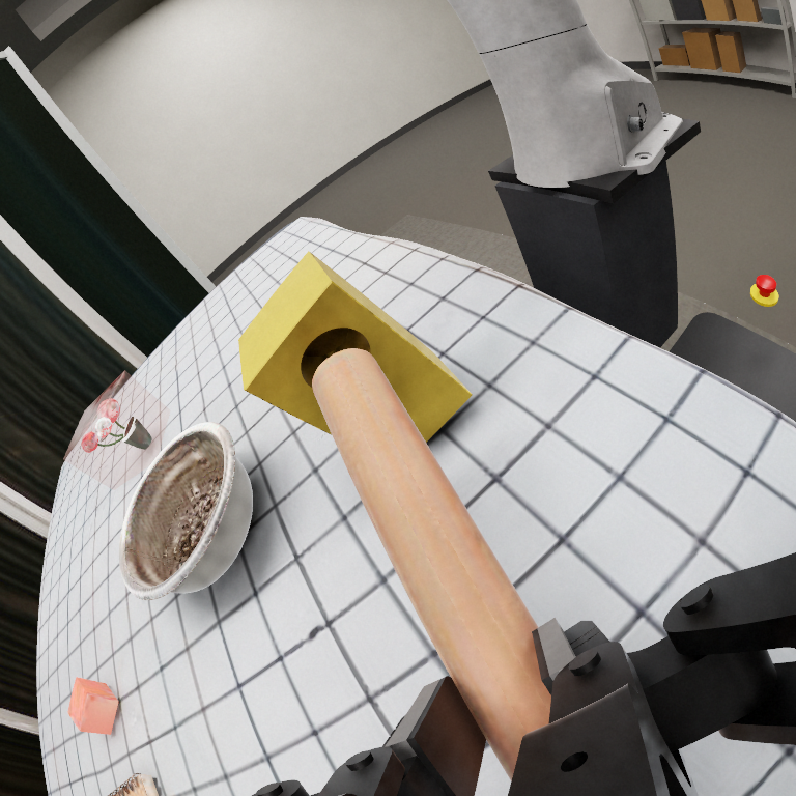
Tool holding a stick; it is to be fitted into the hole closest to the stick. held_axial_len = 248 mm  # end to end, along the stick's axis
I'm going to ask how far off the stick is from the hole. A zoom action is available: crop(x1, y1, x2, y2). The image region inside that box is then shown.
crop(190, 230, 560, 600)
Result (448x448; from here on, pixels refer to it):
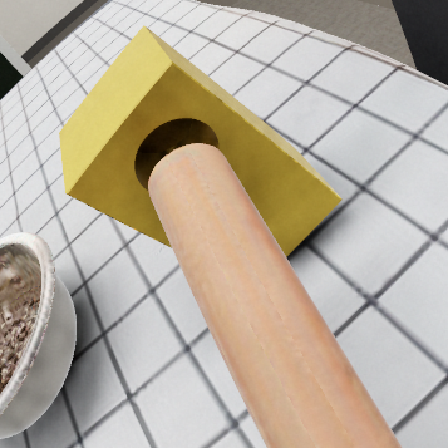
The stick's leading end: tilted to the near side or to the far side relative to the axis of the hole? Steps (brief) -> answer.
If it were straight, the stick would be seen about 35° from end-on
It's seen about 47° from end-on
Its back end leans 47 - 35 = 12° to the far side, so its leading end points to the near side
Final answer: Near side
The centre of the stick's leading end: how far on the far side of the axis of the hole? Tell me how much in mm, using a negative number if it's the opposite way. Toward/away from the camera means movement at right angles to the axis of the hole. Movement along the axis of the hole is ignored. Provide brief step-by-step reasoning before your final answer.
Leading end at (183, 171), hole at (177, 158)
Gap along the axis ≈ 18.2 mm
Pushed straight in, it lands at (170, 145)
Its miss has a component of 15.2 px to the near side
Scale that way ≈ 2.37 px/mm
Offset = 15.2 / 2.37 = 6.4 mm
Final answer: -6.4
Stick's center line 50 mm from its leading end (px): (249, 296)
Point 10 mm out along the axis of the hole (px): (184, 172)
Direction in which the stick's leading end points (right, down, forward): [-0.42, -0.70, 0.58]
